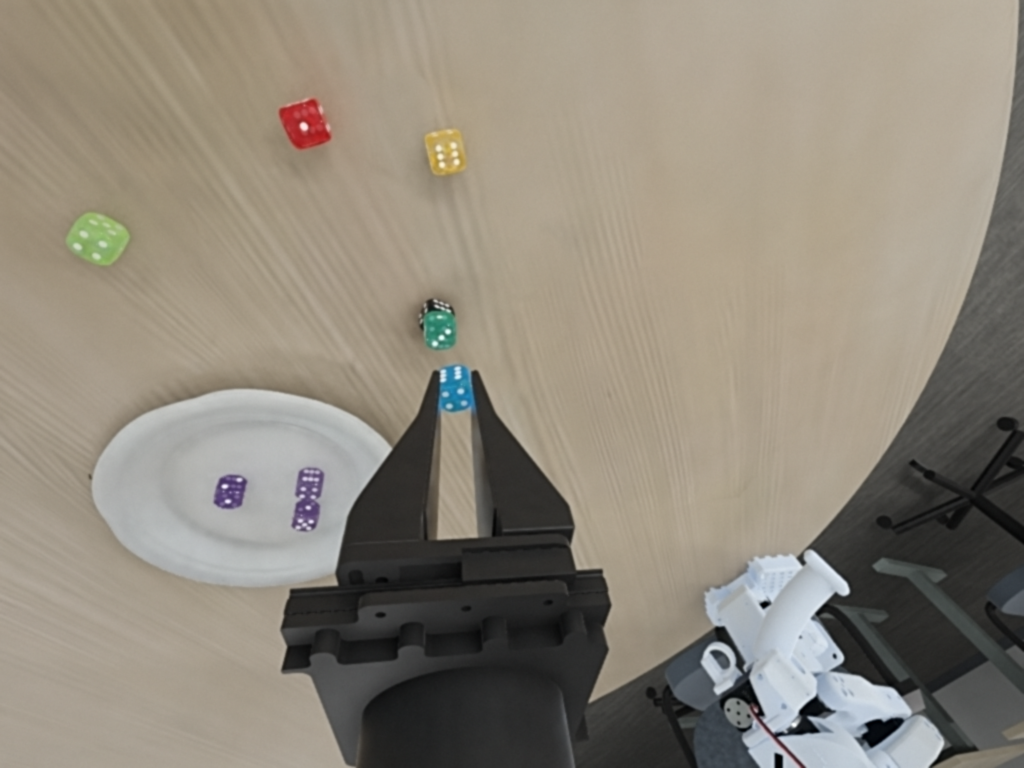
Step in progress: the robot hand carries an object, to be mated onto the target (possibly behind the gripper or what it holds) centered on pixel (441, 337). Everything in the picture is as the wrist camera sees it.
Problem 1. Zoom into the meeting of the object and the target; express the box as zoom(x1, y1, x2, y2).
zoom(400, 320, 510, 430)
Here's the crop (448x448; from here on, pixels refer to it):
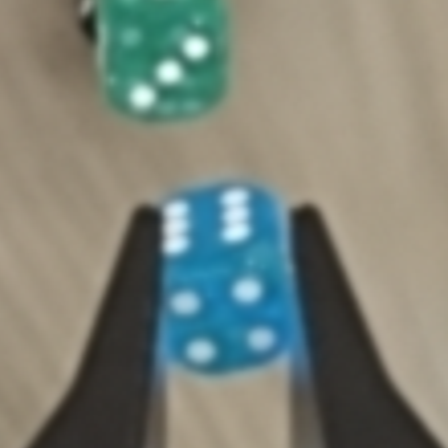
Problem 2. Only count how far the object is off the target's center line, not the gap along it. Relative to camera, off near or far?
Far
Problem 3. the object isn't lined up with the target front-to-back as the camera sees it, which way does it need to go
forward, toward the camera
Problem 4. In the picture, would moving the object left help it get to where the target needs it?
Yes
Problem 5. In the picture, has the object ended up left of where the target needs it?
No
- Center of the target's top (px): (168, 72)
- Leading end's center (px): (221, 237)
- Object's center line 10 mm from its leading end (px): (223, 296)
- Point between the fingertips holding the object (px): (234, 252)
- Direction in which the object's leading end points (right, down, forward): [-0.11, -0.58, 0.81]
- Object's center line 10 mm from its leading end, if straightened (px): (234, 295)
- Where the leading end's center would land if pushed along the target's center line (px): (187, 89)
